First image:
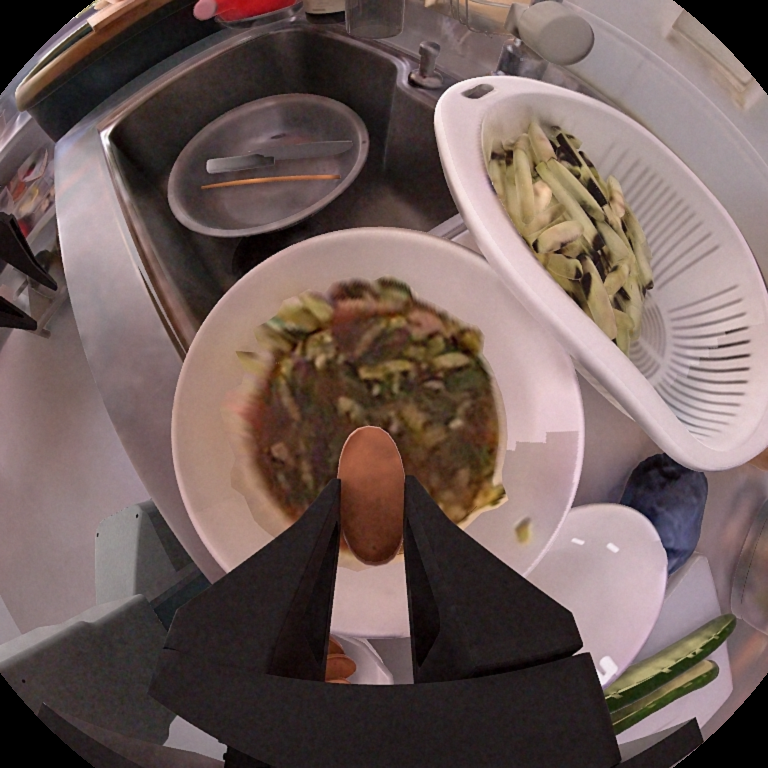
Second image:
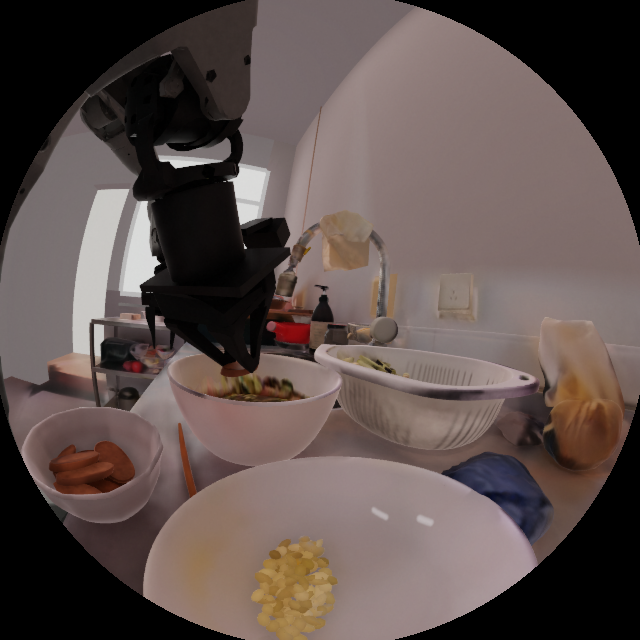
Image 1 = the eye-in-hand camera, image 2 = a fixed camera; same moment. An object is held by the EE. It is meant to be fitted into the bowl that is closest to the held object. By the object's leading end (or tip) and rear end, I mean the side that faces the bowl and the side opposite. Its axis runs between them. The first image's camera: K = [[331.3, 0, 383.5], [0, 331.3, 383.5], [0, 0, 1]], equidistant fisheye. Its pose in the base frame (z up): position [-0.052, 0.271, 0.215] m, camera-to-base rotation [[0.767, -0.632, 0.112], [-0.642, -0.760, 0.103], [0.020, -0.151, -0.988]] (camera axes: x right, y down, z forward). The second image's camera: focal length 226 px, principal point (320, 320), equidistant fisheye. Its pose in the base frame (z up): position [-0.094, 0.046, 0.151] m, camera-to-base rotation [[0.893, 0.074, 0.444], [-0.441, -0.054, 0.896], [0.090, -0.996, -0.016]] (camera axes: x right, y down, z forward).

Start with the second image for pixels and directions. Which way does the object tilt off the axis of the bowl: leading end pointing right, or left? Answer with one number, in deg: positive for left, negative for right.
0
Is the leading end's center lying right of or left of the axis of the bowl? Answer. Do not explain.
left
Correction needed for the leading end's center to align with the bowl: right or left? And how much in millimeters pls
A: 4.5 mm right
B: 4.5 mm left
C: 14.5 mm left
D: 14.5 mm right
D
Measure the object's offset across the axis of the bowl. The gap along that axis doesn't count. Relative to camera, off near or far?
Near
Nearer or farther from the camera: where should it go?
farther
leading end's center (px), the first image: (372, 501)
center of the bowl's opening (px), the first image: (378, 433)
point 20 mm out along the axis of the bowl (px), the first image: (378, 433)
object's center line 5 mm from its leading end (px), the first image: (372, 503)
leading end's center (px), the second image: (240, 370)
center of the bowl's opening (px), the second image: (254, 369)
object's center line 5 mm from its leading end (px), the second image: (240, 365)
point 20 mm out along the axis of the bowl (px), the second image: (255, 350)
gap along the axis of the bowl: 3.1 mm
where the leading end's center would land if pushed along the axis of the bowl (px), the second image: (239, 374)
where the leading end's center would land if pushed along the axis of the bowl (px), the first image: (372, 499)
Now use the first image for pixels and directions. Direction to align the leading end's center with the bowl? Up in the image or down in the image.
up
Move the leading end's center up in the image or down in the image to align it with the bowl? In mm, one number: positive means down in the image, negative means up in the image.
-24.8
